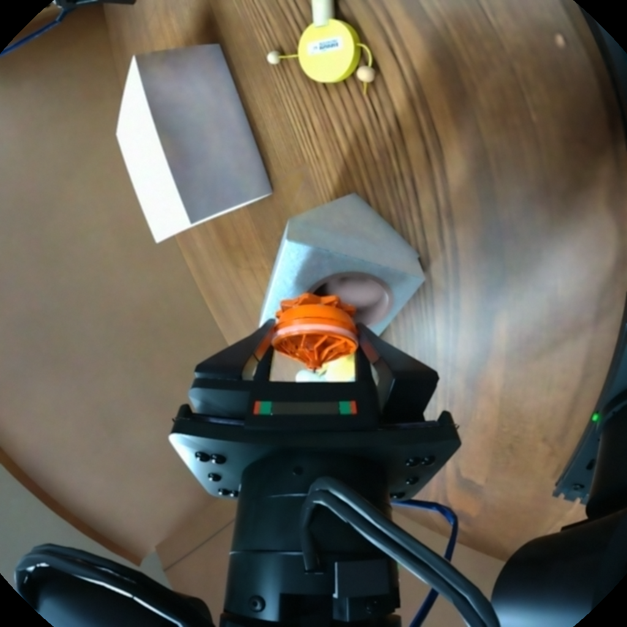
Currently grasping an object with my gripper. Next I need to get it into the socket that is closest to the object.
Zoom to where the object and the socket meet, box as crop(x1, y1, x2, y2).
crop(200, 150, 470, 420)
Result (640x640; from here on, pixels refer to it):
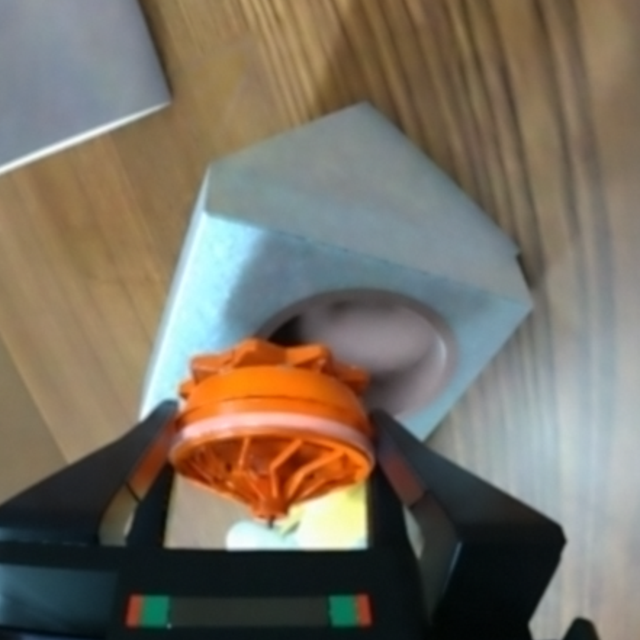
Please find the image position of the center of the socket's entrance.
[352, 369]
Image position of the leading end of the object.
[274, 386]
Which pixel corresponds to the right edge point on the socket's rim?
[444, 364]
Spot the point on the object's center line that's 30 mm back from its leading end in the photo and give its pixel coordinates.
[270, 494]
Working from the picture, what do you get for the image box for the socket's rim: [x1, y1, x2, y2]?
[257, 299, 445, 425]
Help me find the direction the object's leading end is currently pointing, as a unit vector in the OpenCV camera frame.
[0.03, -0.90, 0.44]
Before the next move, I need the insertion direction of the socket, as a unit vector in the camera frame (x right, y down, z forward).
[0.00, -0.77, 0.64]
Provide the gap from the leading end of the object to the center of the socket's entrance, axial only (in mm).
15.0 mm
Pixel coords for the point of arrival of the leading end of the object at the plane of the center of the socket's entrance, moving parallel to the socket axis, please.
[273, 345]
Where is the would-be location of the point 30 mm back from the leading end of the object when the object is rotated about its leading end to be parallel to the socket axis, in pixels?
[274, 482]
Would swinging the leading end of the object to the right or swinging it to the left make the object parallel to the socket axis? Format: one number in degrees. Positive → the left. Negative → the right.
3
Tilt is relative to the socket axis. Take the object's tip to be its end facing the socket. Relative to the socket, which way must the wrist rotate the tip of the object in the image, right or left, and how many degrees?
Left, 3 degrees
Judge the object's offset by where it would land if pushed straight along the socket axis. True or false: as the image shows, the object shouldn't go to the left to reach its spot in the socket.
True
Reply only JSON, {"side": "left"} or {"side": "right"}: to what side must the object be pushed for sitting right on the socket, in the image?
{"side": "right"}
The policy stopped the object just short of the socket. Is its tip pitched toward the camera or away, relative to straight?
Its tip is pitched toward the camera.
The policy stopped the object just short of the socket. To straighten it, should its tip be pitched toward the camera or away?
Its tip should be pitched away from the camera.
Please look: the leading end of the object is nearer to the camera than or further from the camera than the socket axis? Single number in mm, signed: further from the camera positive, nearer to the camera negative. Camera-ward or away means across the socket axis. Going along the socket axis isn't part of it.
-12.4
